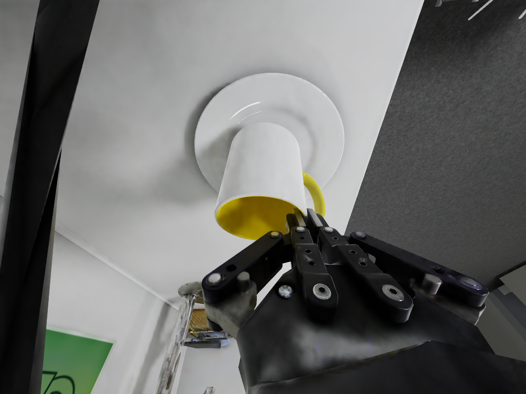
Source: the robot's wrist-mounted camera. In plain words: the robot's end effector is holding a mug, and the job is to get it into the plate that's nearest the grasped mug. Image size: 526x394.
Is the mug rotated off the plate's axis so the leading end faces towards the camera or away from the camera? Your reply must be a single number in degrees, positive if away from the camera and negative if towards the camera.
-9
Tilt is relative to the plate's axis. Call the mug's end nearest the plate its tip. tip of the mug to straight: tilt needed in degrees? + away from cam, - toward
+9°
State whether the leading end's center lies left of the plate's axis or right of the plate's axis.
Left
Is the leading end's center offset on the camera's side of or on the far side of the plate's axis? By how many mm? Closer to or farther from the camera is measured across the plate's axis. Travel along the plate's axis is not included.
Camera's side, 15 mm
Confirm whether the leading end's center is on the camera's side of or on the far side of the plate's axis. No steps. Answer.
Camera's side
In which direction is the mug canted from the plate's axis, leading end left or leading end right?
Right
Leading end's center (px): (264, 153)
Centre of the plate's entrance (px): (269, 160)
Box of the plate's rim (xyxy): [198, 79, 340, 207]
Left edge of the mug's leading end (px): (232, 154)
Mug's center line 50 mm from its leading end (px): (263, 183)
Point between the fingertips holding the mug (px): (301, 218)
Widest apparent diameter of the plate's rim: 143 px
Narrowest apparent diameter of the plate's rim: 127 px
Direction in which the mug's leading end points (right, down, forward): [0.05, -0.79, 0.61]
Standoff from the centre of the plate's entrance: 7 mm
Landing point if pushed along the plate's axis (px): (264, 150)
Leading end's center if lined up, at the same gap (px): (269, 163)
